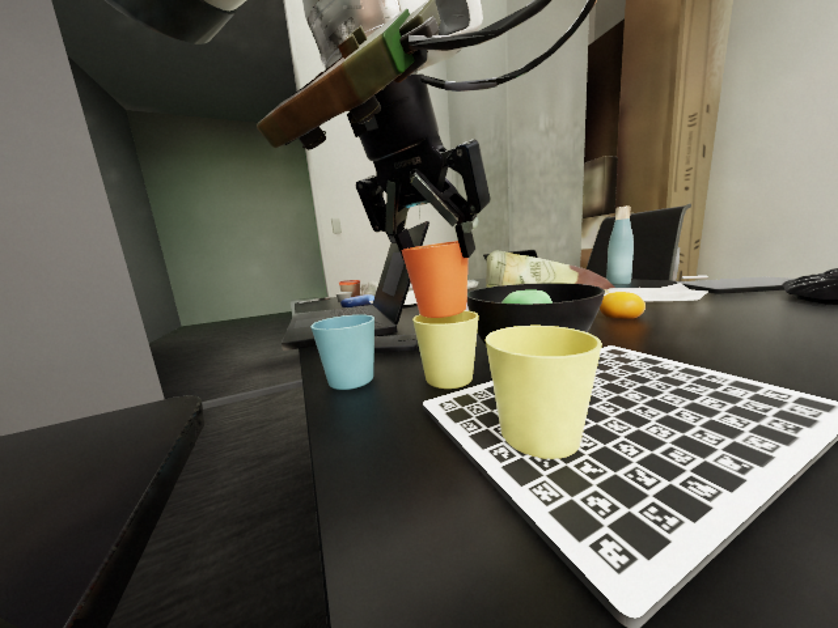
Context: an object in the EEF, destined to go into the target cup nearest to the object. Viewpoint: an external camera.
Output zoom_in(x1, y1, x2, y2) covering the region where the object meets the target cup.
zoom_in(380, 200, 520, 340)
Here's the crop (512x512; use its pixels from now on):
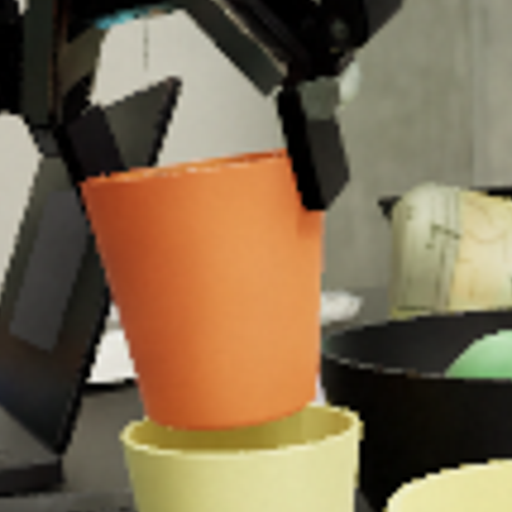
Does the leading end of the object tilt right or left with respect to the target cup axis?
Right
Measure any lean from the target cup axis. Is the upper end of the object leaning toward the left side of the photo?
Yes
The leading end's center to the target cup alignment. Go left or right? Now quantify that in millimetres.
Right, 2 mm
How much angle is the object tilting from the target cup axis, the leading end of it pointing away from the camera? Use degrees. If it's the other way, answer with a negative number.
4
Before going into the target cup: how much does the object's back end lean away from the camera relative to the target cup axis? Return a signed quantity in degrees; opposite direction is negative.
-4
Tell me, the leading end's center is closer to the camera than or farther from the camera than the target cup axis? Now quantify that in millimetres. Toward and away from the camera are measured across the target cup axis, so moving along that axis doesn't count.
Unclear from this view: probably between 4 mm closer and 26 mm farther. I'd look again from closer, or from another side.
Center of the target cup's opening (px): (239, 425)
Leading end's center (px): (231, 406)
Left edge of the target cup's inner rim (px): (128, 432)
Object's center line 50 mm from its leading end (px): (212, 259)
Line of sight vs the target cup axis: 78°
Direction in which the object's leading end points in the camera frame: [0.14, 0.95, 0.26]
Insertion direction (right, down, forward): [0.08, 0.98, 0.20]
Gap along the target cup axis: 4 mm
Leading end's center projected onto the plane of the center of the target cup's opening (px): (232, 419)
